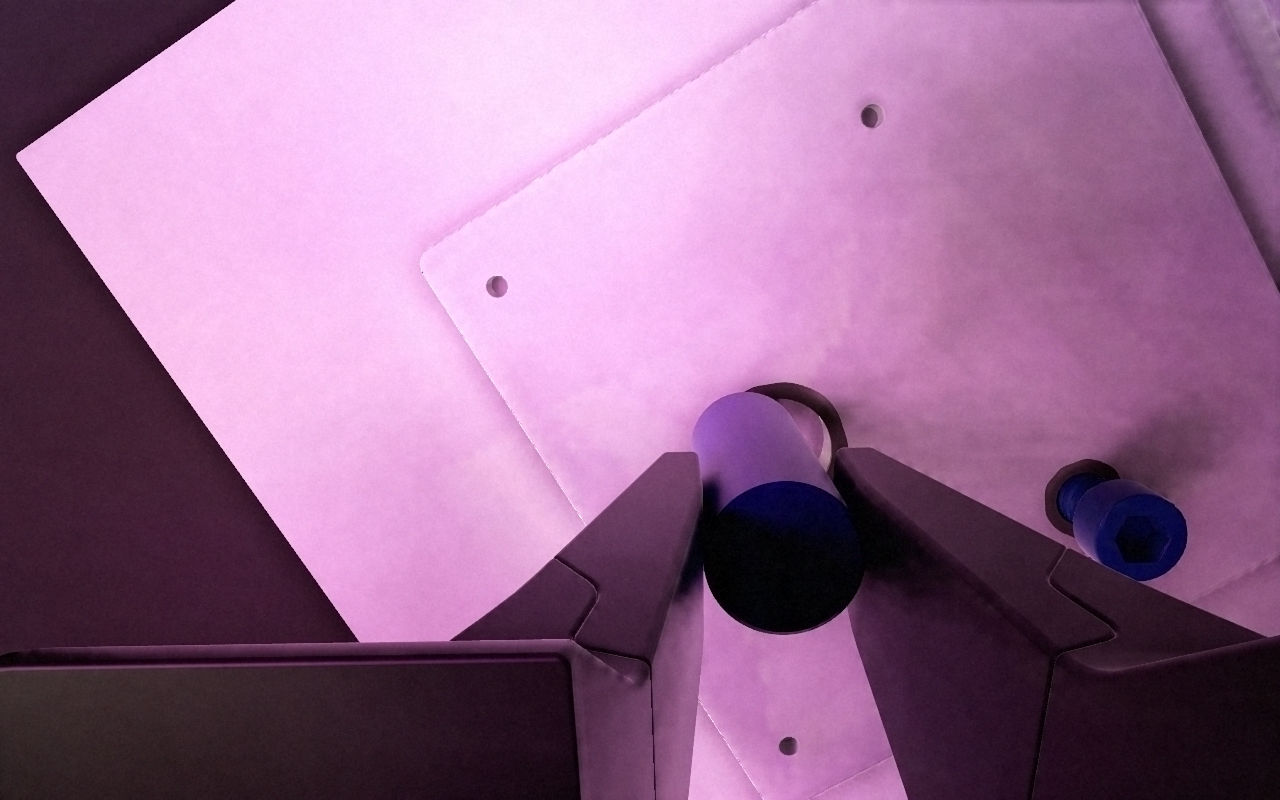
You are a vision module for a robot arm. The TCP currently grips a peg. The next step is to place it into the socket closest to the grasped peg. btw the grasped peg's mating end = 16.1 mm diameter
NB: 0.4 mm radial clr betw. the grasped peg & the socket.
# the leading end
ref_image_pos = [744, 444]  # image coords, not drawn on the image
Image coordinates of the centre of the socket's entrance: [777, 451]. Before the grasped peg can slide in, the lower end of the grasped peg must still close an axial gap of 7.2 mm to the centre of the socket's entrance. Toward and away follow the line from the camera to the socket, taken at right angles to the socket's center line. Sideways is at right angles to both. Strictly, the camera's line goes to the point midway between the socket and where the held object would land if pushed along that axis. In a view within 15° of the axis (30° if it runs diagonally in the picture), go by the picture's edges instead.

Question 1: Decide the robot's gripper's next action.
Shift the peg 4 mm right and 5 mm to the far side. Then push it straight in.

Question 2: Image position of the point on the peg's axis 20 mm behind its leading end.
[757, 480]

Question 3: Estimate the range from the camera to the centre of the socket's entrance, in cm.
15.1 cm

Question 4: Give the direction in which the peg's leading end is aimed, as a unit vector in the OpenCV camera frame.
[0.02, -0.19, 0.98]

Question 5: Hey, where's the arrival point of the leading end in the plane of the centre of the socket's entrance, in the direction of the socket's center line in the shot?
[741, 432]

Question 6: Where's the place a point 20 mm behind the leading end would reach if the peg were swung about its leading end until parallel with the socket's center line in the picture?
[757, 481]

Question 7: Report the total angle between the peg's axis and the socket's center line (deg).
0.6 degrees
